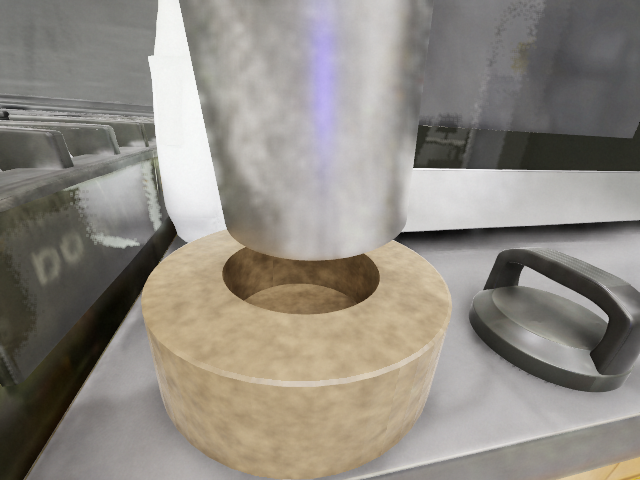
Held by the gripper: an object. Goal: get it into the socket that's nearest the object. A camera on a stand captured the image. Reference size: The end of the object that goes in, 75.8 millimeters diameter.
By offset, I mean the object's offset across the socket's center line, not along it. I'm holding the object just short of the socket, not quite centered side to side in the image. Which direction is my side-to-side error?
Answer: Rightward.
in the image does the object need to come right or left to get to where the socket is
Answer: left
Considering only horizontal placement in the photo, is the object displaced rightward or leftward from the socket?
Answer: It's displaced rightward.
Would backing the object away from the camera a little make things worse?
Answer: No
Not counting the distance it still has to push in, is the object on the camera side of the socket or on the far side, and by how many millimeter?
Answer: On the camera side, 8.8 mm.
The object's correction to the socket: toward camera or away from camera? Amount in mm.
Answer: Away from camera, 8.8 mm.
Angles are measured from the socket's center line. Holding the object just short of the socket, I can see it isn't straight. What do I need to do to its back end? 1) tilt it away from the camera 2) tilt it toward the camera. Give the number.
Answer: 1
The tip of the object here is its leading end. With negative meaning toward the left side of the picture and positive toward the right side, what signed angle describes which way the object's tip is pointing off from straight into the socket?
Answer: +4.7°
